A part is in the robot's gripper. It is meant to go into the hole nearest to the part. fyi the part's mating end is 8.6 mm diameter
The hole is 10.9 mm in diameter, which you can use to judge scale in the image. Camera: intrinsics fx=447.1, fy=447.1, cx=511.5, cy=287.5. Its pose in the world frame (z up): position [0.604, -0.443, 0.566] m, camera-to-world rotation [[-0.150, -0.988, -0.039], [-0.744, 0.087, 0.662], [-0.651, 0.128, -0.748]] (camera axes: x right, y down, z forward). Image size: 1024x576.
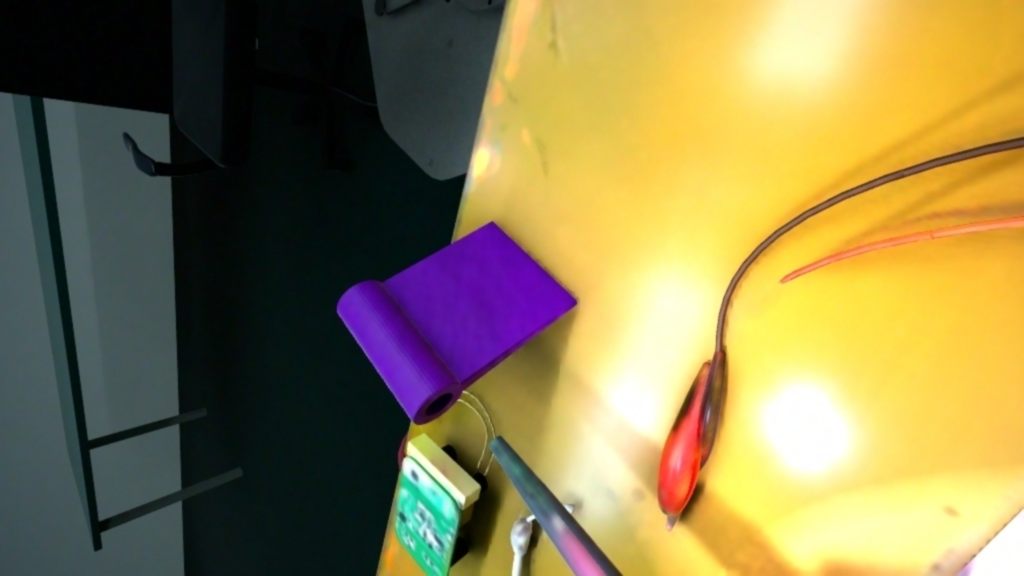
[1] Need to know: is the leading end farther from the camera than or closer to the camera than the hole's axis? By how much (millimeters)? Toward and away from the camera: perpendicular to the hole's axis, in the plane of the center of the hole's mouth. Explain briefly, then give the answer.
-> Leading end at (495, 441), hole at (439, 404)
Gap along the axis ≈ 20.6 mm
Pushed straight in, it lands at (458, 393)
Its miss has a component of 3.4 px farther from the camera
Scale that way ≈ 1.05 px/mm
Offset = 3.4 / 1.05 = 3.2 mm
Answer: farther, 3.2 mm
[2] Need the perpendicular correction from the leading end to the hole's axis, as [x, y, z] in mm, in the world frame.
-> [-1.5, 1.5, 7.5]
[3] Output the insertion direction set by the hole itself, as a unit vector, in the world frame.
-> [0.71, 0.70, 0.00]
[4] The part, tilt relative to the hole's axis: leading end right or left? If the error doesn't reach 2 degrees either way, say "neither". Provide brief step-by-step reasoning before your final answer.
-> Leading end at (495, 441)
30 mm back along its center line: (556, 521)
If it were straight, that would be at (557, 522)
The difference has a component of 0.7 px left
At about 3.56 px/mm, that's 0.7 / 3.56 = 0.2 mm
Its tail end leans asin(0.2 / 30) = 0° that way
Answer: neither
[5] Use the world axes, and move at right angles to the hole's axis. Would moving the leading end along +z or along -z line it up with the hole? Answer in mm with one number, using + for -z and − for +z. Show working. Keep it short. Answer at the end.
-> Move right ≈ -7.1 mm, along [0.45, -0.46, -0.77]
Move farther from the camera ≈ -3.2 mm, along [-0.54, 0.55, -0.64]
z: -7.1 × -0.77 + -3.2 × -0.64 = 7.5 mm
Answer: -7.5
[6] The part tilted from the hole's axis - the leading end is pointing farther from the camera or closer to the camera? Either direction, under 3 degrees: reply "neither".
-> farther
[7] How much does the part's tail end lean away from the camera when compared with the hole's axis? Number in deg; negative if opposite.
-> -6
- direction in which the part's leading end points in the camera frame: [-0.61, -0.59, 0.53]
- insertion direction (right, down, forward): [-0.63, -0.64, 0.44]
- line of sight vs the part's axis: 71 degrees
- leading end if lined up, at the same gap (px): (475, 454)
